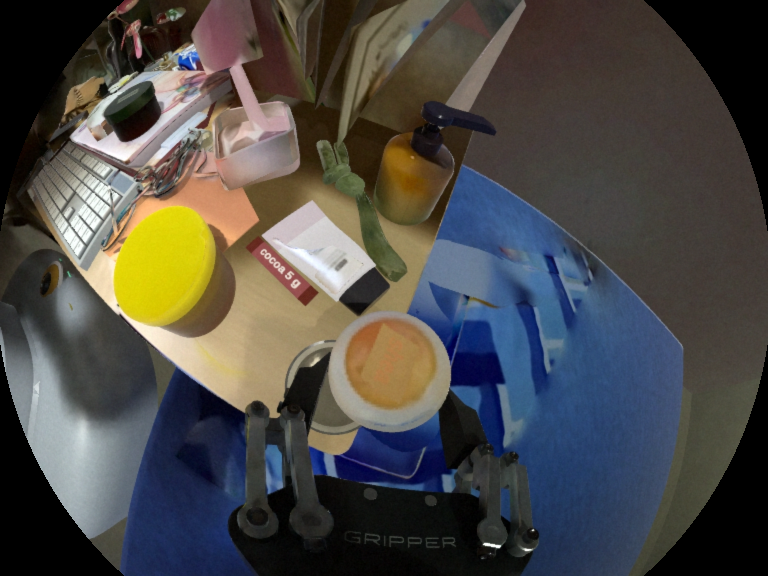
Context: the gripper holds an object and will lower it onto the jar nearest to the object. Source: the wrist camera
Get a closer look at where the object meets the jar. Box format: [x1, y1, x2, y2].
[220, 180, 550, 510]
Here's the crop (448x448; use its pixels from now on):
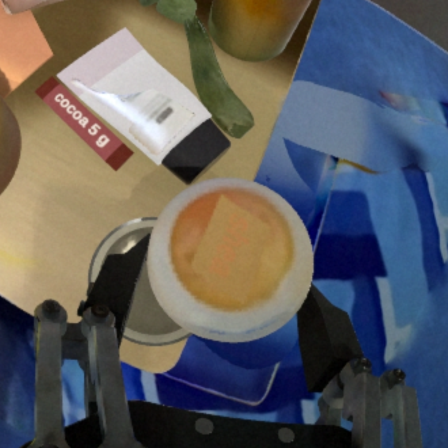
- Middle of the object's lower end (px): (226, 262)
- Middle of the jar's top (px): (153, 281)
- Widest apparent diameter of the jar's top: 133 px
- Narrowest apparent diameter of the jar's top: 128 px
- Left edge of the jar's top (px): (87, 277)
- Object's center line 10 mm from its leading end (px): (232, 258)
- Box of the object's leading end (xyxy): [147, 189, 299, 341]
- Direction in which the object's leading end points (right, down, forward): [-0.22, 0.46, 0.86]
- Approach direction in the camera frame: [-0.18, 0.35, 0.92]

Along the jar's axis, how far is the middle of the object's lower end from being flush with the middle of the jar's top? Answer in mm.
Can't tell exactly from nearly end-on: probably 1 to 19 mm. A side view would settle it.
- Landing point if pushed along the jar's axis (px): (220, 263)
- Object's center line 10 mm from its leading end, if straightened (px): (231, 261)

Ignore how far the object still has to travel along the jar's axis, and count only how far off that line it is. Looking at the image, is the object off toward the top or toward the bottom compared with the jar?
It's off toward the top of the image.

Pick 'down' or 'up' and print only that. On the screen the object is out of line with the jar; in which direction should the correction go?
down

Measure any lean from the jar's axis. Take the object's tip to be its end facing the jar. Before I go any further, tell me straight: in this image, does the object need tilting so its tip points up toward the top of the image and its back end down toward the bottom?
Yes

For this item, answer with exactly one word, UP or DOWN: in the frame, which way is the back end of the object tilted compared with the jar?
UP
